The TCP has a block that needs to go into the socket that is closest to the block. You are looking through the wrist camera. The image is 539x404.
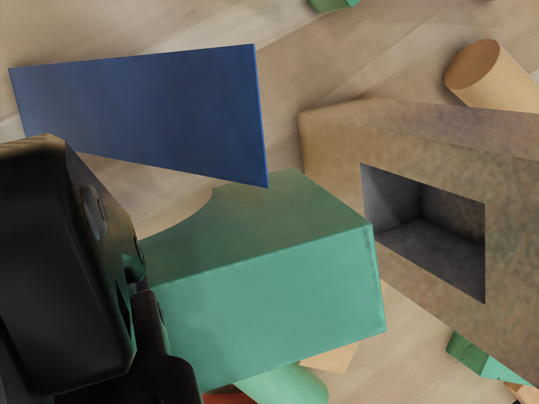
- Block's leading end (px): [333, 234]
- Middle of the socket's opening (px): [413, 223]
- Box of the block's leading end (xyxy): [294, 165, 388, 331]
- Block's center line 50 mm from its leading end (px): [200, 273]
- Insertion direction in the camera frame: [0.92, -0.26, 0.30]
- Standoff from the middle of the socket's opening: 43.1 mm
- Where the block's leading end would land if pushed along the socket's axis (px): [429, 204]

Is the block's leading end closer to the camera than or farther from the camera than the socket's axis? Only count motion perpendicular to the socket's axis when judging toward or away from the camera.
Closer

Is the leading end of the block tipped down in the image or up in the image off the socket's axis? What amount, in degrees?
Down, 1°

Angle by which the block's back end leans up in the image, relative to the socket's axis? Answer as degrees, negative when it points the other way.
1

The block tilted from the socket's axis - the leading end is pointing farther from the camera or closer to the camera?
Closer

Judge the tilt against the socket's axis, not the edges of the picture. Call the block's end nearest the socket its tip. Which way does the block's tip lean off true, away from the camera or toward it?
Toward

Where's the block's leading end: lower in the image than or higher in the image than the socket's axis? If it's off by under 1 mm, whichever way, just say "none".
Higher

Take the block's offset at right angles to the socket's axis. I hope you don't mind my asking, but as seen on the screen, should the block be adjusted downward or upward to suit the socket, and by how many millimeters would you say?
Downward, 5.2 mm

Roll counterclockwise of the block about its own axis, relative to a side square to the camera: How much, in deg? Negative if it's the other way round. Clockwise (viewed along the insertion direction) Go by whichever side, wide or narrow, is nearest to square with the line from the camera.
-26
